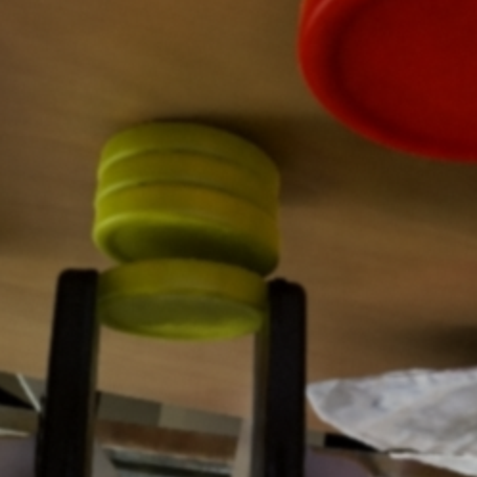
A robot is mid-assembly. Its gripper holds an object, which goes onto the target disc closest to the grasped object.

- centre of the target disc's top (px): (184,255)
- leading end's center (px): (181,288)
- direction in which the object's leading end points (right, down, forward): [0.03, -0.96, 0.27]
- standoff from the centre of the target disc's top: 4 mm
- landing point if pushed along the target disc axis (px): (185,267)
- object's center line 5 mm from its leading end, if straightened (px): (177,315)
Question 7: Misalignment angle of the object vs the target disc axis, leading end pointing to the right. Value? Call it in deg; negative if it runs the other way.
-7
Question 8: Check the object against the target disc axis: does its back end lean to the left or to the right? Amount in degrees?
right, 7°
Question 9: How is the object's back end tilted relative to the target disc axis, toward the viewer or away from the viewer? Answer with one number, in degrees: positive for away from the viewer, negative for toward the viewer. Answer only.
0
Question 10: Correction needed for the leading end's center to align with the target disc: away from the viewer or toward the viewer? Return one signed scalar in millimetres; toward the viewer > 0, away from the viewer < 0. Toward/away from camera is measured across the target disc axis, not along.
6
